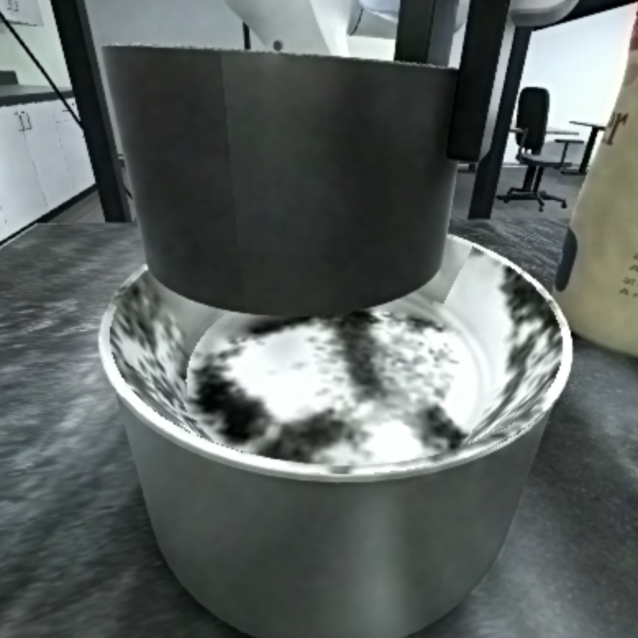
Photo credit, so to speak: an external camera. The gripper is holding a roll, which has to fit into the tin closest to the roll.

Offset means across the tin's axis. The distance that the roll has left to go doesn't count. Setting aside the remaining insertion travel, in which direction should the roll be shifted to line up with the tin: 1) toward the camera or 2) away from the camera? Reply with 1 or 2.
1
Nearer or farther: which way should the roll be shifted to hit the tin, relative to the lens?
Nearer
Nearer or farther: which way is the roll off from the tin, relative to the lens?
Farther
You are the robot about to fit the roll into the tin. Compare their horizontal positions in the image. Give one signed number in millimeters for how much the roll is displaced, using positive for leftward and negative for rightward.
+12.6 mm
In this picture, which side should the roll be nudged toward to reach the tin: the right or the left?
It should be nudged toward the right.
